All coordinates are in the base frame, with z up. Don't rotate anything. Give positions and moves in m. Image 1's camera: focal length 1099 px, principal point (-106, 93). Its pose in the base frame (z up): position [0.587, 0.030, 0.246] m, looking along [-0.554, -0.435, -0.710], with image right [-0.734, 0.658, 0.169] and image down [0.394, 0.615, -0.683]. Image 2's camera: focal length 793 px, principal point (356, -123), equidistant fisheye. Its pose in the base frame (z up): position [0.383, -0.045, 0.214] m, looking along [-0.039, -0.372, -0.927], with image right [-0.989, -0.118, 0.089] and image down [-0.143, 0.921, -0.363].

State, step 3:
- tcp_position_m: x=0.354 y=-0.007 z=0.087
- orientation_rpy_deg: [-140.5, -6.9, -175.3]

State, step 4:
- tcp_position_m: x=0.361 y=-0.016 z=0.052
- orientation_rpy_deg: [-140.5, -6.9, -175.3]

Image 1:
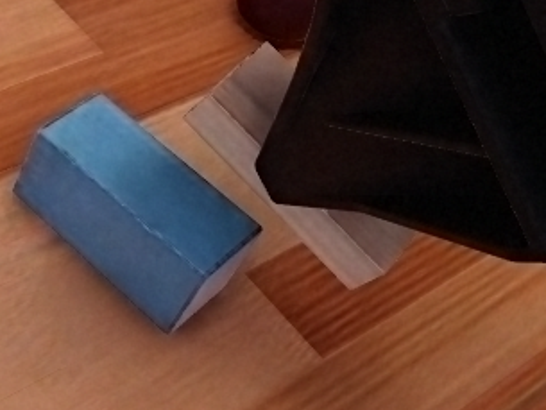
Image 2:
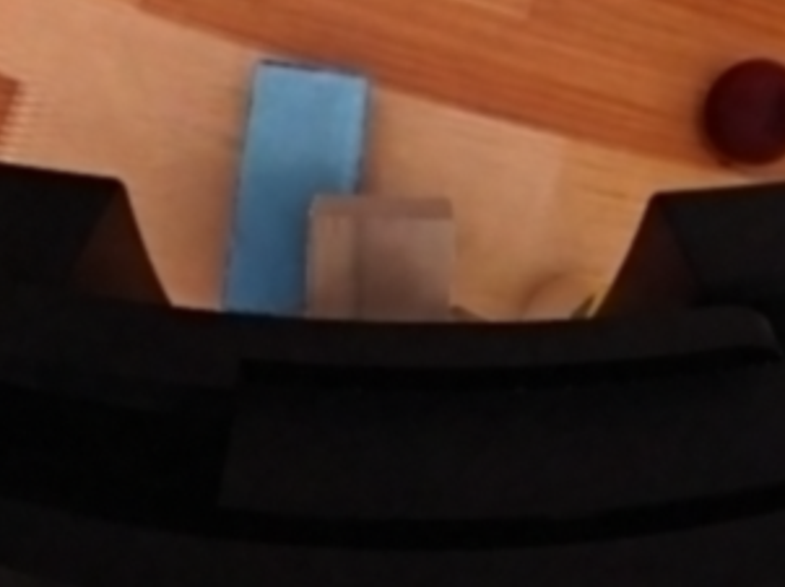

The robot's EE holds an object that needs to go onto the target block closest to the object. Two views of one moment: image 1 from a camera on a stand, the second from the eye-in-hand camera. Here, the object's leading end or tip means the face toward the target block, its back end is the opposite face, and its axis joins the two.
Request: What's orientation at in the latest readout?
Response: [-140.5, -6.9, -175.3]

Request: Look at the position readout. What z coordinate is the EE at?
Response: 0.052 m

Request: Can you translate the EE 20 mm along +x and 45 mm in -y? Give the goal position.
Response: x=0.381 y=-0.061 z=0.052
